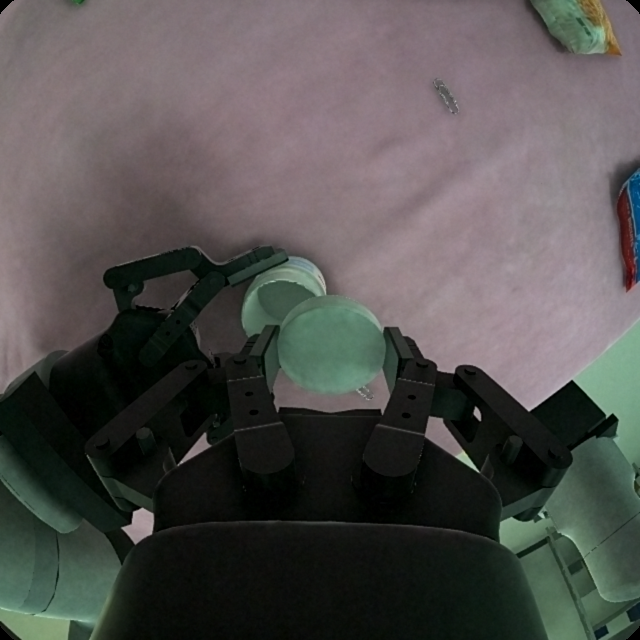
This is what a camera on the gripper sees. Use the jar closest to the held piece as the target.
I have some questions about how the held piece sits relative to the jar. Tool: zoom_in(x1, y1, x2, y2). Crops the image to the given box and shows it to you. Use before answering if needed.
zoom_in(190, 180, 470, 460)
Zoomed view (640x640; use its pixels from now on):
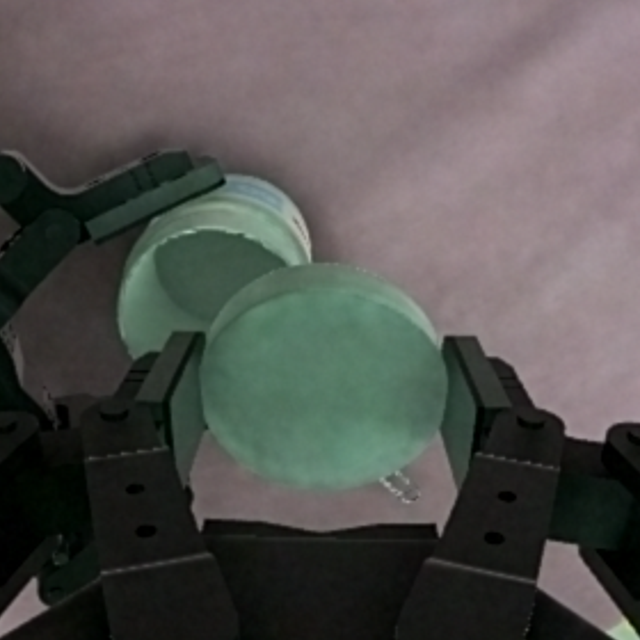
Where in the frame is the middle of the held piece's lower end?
(322, 367)
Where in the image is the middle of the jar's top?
(210, 317)
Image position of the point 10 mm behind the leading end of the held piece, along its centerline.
(321, 392)
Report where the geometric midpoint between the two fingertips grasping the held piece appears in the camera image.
(323, 379)
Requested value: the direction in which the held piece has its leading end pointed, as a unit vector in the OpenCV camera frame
[0.05, -0.50, 0.86]
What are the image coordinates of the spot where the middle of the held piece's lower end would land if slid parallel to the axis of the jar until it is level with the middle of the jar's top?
(321, 352)
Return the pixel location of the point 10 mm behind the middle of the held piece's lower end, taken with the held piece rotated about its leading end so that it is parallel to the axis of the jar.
(324, 389)
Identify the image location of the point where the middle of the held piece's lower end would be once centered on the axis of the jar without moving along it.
(206, 331)
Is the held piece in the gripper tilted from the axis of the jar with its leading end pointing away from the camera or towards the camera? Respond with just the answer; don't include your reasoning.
Towards
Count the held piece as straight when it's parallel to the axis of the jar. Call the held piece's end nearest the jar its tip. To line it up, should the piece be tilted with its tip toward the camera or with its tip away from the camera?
Tilt it 5.8° with its tip away from the camera.
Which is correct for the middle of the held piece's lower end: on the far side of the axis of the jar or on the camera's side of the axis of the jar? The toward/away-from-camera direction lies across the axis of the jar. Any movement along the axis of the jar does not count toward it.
Far side
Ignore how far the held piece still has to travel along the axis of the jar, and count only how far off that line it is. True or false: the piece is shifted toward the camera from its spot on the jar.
False
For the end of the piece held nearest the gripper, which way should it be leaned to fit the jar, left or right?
right
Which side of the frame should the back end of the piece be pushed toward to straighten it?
Right
